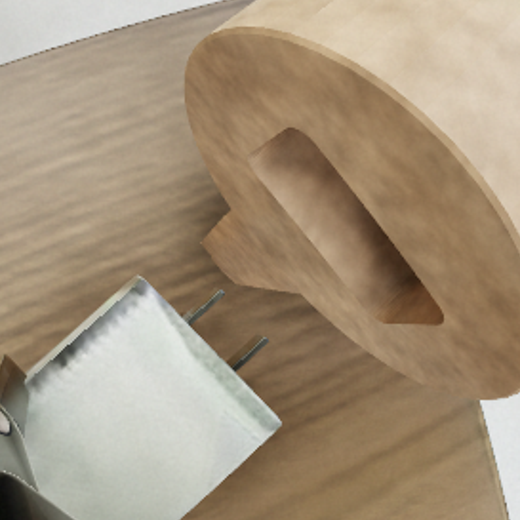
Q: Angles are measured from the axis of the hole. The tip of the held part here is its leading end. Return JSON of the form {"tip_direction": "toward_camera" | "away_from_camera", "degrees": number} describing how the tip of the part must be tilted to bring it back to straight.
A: {"tip_direction": "away_from_camera", "degrees": 6}

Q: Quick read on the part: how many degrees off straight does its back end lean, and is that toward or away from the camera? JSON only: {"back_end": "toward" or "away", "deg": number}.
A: {"back_end": "away", "deg": 6}

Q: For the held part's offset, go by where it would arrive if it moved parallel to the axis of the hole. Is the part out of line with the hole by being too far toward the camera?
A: No
